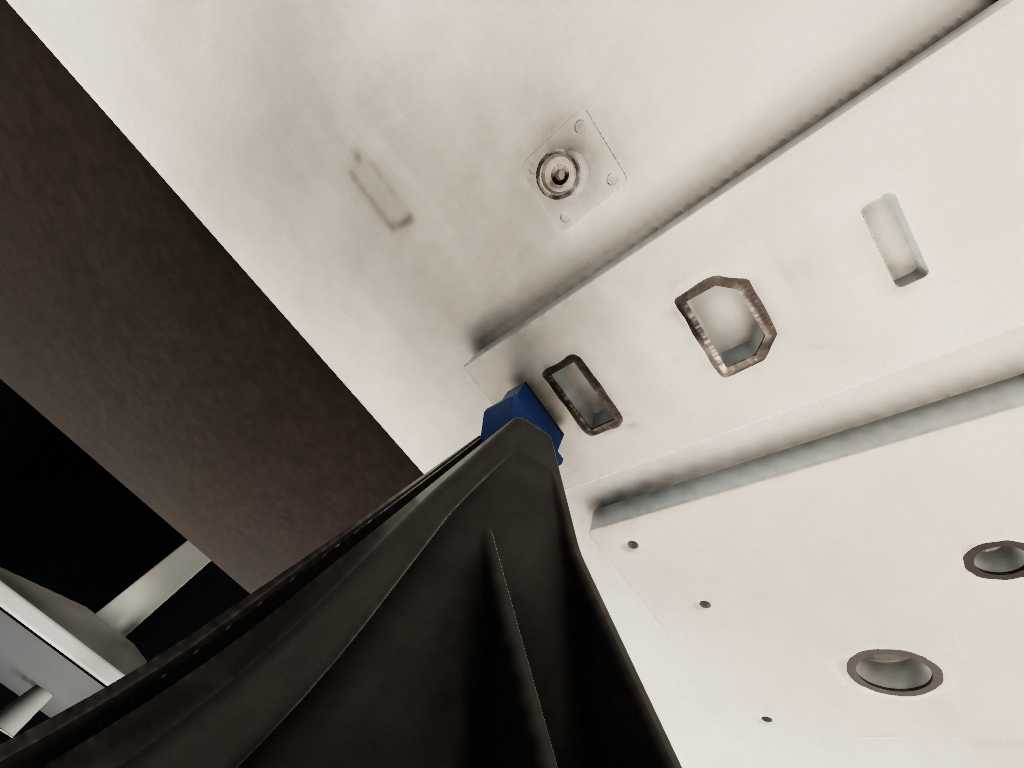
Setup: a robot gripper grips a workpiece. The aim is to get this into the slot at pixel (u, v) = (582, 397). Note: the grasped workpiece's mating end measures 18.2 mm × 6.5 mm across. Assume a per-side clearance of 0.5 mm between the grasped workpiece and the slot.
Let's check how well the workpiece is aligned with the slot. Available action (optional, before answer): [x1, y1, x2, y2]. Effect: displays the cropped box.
[460, 340, 680, 560]
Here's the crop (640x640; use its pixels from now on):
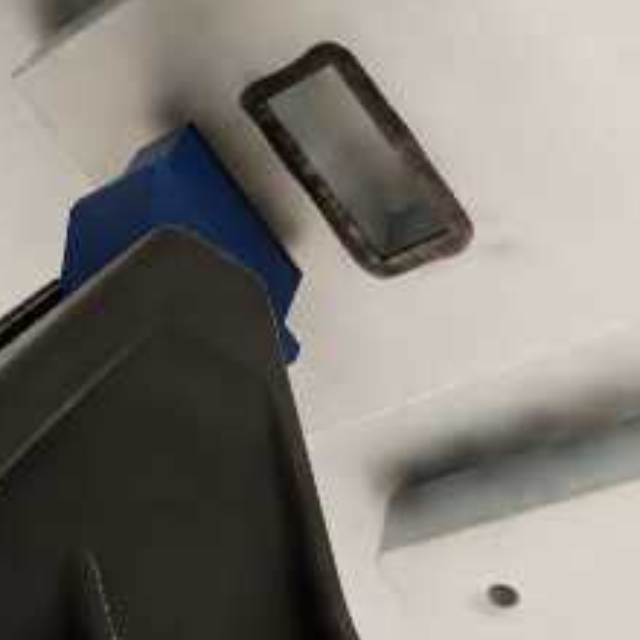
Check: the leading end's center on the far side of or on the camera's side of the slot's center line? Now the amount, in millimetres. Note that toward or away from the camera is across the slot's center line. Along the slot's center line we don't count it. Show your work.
Leading end at (221,212), slot at (357,166)
Gap along the axis ≈ 2.5 mm
Pushed straight in, it lands at (227,198)
Its miss has a component of 78.2 px away from the camera
Scale that way ≈ 9.12 px/mm
Offset = 78.2 / 9.12 = 8.6 mm
Answer: 8.6 mm to the far side
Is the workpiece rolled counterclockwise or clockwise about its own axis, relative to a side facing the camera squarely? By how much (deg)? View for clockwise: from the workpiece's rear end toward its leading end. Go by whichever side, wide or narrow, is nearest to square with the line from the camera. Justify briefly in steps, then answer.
Across its leading end, its midline runs from (164,135) to (275,286)
Square to the camera, that would run from (135,166) to (308,258)
So it's rolled about 31° clockwise
Answer: 31° clockwise
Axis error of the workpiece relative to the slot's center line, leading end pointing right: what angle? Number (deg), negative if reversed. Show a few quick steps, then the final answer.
Leading end at (221,212)
10 mm back along its center line: (189,271)
If it were straight, that would be at (191,272)
The difference has a component of 2.2 px left
At about 11.67 px/mm, that's 2.2 / 11.67 = 0.2 mm
Its rear end leans asin(0.2 / 10) = 1° that way, so its leading end points right
Answer: 1
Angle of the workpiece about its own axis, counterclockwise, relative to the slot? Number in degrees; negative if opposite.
-1
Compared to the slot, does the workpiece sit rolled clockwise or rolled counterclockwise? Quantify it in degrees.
1° clockwise
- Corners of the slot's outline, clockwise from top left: (262,101), (332,62), (452,230), (380,262)
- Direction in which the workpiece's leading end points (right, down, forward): [0.32, -0.45, 0.83]
